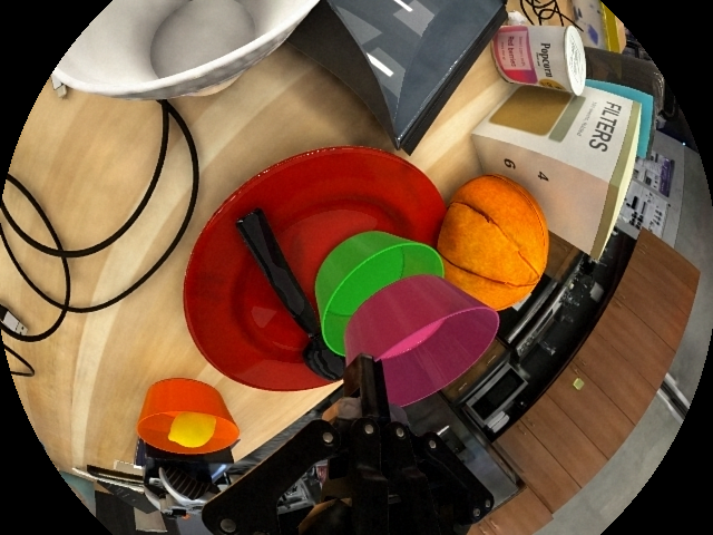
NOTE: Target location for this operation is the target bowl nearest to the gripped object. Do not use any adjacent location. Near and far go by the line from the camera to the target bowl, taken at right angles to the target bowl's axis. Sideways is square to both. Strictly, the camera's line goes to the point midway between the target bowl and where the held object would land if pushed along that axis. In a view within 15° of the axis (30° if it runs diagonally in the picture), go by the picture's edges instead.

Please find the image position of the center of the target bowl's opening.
(389,307)
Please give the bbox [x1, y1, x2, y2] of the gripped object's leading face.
[344, 273, 450, 357]
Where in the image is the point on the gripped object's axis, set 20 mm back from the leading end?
(412,339)
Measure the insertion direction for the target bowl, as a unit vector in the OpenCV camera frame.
[-0.47, -0.51, 0.72]
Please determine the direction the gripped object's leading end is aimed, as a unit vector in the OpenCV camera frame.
[-0.32, -0.58, 0.75]
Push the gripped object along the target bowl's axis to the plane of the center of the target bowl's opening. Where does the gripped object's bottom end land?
(390,308)
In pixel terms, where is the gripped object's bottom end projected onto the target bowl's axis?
(400,319)
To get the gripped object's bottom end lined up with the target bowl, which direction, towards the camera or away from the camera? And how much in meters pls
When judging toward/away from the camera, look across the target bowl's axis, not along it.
0.0019 m towards
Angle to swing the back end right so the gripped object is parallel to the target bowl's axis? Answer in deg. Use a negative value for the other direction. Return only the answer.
9
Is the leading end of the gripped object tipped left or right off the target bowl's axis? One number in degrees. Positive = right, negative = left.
9
